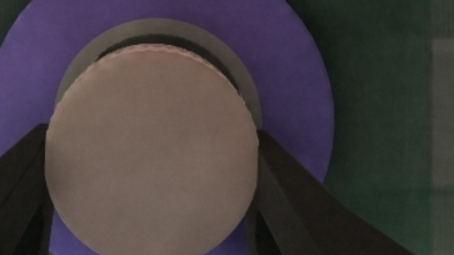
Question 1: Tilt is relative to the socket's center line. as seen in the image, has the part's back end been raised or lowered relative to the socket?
it's been raised.

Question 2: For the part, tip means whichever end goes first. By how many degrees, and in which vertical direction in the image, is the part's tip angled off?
4° down

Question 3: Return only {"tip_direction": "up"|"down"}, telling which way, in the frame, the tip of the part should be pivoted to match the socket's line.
{"tip_direction": "up"}

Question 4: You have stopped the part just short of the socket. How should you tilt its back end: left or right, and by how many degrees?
Left, 4°
